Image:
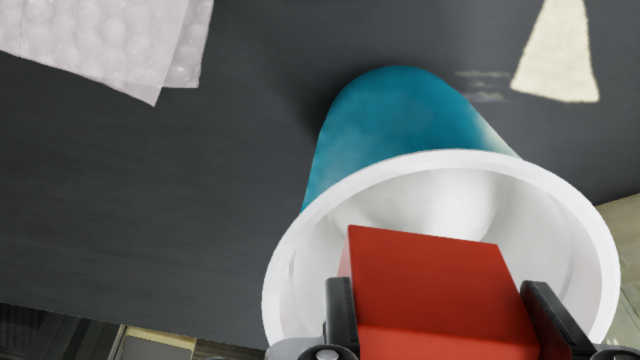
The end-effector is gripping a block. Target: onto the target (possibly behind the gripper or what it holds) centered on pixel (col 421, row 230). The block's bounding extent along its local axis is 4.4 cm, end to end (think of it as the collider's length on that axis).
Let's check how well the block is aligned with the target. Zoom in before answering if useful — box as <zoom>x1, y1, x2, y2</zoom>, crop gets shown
<zoom>290, 60, 590, 360</zoom>
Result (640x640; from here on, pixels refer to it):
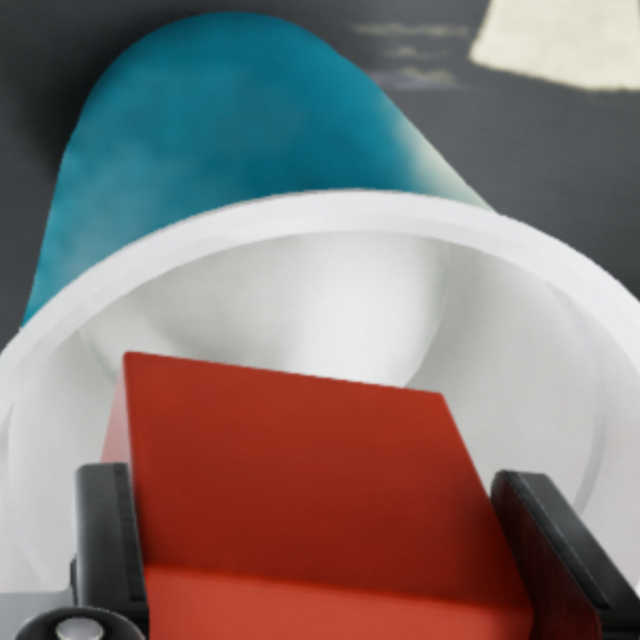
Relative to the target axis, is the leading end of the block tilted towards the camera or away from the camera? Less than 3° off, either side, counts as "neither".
neither
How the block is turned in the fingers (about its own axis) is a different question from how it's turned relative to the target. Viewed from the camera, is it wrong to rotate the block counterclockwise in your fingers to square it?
No
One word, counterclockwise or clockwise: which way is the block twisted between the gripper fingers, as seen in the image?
clockwise
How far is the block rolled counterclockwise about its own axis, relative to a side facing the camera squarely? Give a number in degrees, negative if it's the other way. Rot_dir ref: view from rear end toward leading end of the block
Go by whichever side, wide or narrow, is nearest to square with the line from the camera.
-22
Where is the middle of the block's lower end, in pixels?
(249, 500)
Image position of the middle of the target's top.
(280, 364)
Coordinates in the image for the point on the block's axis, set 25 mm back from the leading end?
(274, 624)
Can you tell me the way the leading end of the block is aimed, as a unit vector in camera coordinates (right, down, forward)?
[-0.01, -0.46, 0.89]
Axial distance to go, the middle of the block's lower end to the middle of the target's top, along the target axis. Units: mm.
31.6 mm
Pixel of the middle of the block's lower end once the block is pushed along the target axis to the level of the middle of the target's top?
(225, 374)
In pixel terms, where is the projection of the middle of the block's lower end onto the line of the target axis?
(312, 489)
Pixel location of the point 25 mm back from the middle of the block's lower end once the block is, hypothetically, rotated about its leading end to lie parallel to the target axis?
(273, 627)
